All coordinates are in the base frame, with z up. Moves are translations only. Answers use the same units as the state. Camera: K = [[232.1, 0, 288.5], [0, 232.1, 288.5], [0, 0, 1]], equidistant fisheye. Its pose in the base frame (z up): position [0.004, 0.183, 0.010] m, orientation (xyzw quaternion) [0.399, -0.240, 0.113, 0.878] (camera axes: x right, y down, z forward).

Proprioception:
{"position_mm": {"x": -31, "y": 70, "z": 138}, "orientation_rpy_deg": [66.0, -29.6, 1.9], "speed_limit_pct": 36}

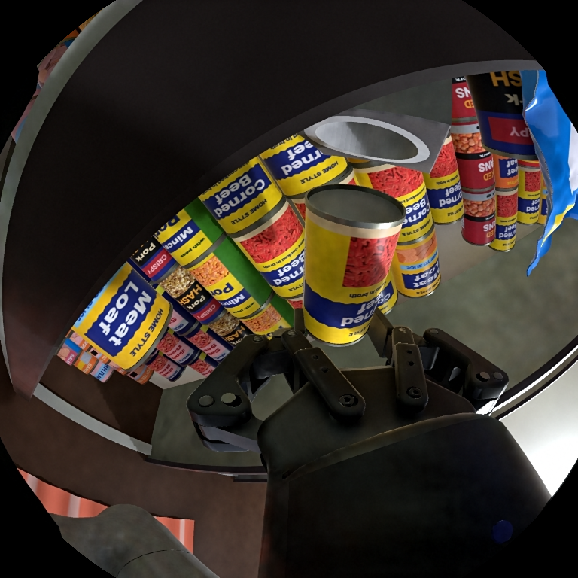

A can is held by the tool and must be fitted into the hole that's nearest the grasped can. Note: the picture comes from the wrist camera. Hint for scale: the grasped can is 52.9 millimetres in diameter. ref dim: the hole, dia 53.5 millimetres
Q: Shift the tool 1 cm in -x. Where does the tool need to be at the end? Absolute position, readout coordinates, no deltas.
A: {"x": -41, "y": 70, "z": 138}
